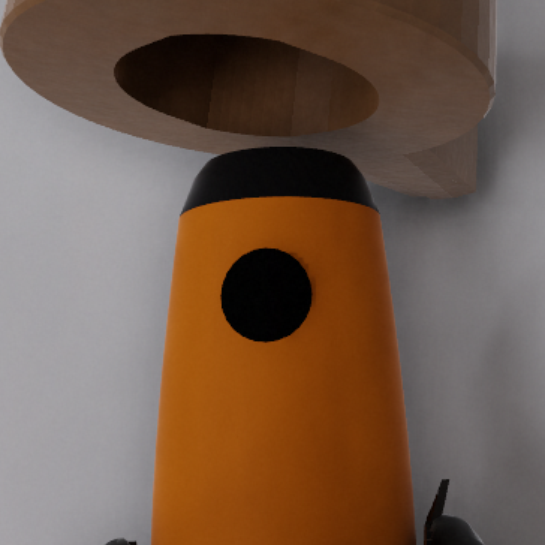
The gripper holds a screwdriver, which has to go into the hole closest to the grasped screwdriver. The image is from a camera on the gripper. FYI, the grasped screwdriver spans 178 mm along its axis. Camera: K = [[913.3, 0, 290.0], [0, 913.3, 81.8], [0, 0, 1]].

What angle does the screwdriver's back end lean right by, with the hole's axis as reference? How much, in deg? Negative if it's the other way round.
7
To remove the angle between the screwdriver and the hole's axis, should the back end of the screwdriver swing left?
Yes
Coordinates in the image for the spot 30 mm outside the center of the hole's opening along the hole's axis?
(209, 395)
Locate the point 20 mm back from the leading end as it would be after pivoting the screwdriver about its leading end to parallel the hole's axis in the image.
(259, 347)
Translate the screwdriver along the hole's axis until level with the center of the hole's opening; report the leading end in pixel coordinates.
(282, 129)
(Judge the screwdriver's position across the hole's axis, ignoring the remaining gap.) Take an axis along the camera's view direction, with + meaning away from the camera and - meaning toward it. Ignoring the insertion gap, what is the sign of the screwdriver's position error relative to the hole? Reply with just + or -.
+
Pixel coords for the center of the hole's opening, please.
(246, 92)
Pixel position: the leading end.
(279, 165)
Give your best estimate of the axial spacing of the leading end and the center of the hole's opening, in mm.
4.4
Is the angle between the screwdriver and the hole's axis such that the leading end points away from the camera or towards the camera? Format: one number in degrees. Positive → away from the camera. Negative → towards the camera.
0
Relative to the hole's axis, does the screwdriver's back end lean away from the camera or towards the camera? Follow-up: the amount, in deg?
0°
